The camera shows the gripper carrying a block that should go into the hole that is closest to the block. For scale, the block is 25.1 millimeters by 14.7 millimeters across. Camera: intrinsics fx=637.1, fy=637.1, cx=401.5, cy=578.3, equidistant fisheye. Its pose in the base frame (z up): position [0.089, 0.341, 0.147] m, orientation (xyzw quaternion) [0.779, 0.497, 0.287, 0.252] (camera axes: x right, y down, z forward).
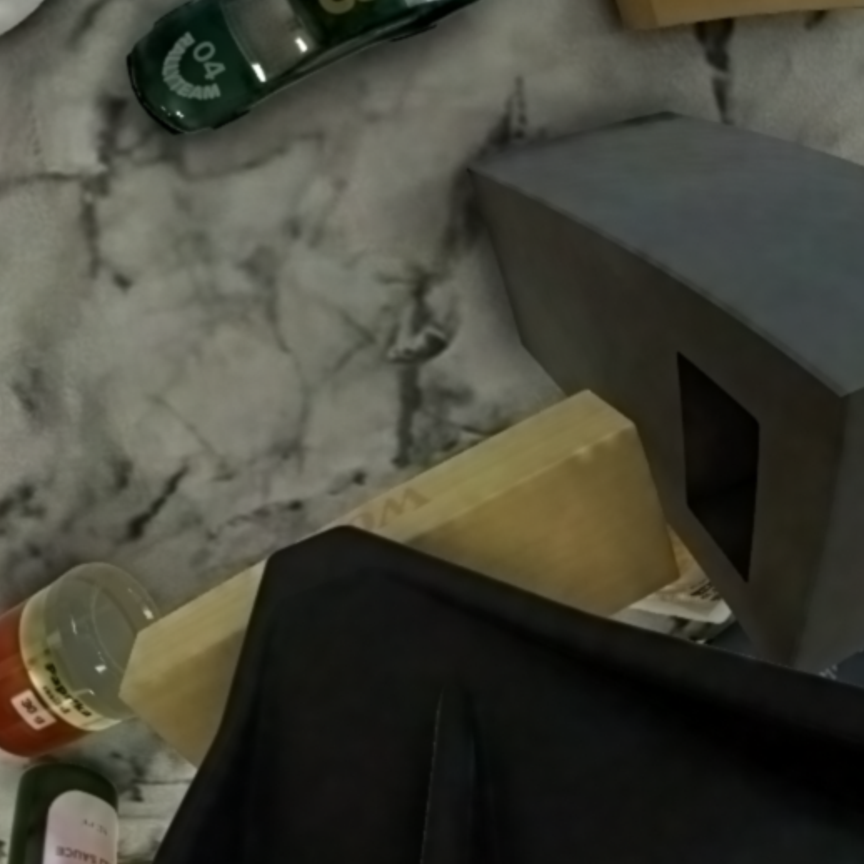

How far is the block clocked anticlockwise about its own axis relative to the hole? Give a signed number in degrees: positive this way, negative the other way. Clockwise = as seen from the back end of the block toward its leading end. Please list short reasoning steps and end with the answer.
Across its leading end, its midline runs from (609, 402) to (659, 552)
Matched to the hole, that would run from (619, 411) to (650, 541)
So it's rolled about 13° anticlockwise
Answer: 13
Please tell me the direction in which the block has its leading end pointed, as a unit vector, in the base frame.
[-0.09, 1.00, -0.03]
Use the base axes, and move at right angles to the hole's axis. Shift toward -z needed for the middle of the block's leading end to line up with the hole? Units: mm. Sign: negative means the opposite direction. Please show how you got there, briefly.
Move toward the bottom of the picture ≈ 2.6 mm, along [0.70, 0.00, 0.71]
Move away from the viewer ≈ -3.7 mm, along [0.71, 0.00, -0.70]
z: 2.6 × 0.71 + -3.7 × -0.7 = 4.4 mm
Answer: -4.4
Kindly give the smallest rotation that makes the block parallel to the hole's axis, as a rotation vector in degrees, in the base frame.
[1, 0, -5]
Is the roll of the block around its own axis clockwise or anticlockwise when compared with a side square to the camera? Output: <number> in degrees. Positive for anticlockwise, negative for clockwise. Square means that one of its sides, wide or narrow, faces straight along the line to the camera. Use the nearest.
-34
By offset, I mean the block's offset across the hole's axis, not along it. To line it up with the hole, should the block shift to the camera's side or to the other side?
the camera's side
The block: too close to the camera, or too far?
Too far
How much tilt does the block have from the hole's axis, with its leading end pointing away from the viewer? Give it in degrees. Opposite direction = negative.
-3
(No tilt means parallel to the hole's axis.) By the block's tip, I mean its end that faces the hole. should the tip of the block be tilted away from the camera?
yes
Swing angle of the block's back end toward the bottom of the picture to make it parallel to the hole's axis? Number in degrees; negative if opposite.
-5
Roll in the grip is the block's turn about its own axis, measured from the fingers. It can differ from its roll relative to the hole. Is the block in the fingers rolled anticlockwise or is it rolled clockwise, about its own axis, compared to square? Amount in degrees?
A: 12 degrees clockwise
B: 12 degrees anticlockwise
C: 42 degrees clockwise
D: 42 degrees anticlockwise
B
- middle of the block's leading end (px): (637, 483)
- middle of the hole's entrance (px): (717, 471)
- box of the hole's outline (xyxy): [676, 349, 759, 585]
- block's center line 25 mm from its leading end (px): (473, 568)
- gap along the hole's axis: 10.0 mm
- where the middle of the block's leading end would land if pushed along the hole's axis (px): (699, 457)
